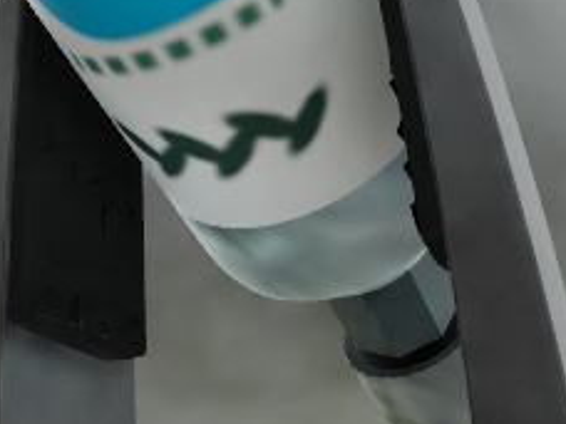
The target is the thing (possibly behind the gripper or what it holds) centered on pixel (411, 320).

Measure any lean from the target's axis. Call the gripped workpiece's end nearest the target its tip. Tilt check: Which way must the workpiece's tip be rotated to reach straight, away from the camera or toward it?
The tip must be rotated 8° toward the camera.
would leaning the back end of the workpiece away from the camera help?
yes
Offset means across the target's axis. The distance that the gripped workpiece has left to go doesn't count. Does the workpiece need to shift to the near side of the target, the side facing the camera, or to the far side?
far
